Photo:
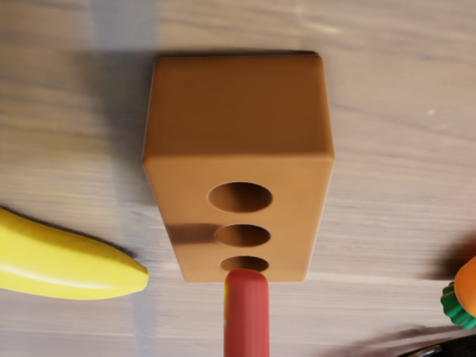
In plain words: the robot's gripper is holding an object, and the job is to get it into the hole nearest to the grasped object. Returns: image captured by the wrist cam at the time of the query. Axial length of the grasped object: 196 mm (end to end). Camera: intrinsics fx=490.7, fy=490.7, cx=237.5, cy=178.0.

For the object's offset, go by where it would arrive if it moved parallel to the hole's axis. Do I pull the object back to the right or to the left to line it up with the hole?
left
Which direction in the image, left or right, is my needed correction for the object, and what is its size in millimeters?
Left, 1 mm
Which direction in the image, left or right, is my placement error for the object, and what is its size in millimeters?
Right, 1 mm
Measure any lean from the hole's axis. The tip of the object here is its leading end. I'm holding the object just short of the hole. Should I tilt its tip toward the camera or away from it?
Away from the camera.
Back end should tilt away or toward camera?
toward
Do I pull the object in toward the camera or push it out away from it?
Push it out away from the camera, 3 mm.
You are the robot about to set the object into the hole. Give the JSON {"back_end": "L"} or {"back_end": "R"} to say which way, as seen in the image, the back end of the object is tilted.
{"back_end": "L"}
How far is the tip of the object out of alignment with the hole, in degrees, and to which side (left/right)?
5 degrees, right
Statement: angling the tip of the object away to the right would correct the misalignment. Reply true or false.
false
